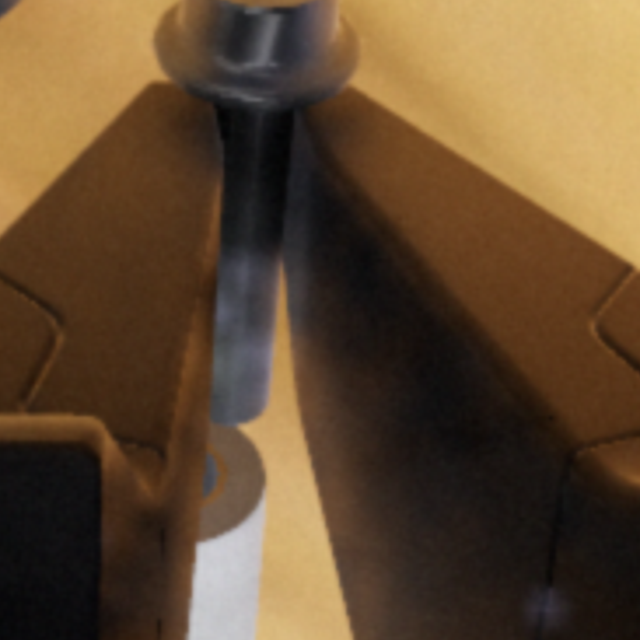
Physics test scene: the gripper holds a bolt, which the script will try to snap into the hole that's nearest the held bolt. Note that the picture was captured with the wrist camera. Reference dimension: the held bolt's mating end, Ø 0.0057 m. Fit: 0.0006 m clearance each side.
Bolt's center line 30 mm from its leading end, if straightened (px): (249, 53)
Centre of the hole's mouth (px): (174, 472)
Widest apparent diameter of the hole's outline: 90 px
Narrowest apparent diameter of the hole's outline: 67 px

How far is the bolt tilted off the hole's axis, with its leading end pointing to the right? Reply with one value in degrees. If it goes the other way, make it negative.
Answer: -1
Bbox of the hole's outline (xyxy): [129, 439, 219, 507]
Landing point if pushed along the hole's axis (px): (223, 496)

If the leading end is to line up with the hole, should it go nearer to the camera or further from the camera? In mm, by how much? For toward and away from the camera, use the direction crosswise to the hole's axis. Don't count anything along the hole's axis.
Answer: Further, 2 mm

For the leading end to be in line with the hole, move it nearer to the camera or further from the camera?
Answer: Further
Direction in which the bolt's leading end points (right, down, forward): [-0.03, 0.84, 0.54]
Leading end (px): (229, 399)
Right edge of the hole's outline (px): (219, 475)
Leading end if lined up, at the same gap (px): (177, 376)
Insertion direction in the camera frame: [-0.02, 0.84, 0.54]
